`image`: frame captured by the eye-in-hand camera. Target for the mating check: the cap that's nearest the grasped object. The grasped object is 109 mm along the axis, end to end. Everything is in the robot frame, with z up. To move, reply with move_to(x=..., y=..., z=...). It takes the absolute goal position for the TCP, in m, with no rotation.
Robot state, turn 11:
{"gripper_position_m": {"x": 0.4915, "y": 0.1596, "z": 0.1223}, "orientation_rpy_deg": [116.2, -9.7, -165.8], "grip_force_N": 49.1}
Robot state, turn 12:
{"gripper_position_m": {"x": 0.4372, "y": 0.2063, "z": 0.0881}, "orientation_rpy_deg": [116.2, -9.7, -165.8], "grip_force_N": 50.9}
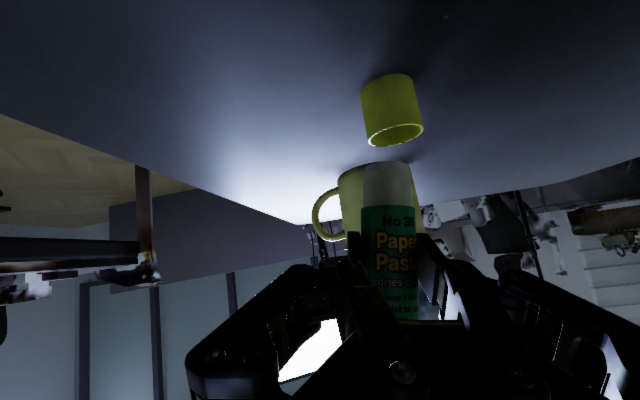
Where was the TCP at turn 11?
{"x": 0.4915, "y": 0.1596, "z": 0.1223}

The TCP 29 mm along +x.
move_to(x=0.4662, y=0.2063, z=0.0881)

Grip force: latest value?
50.9 N
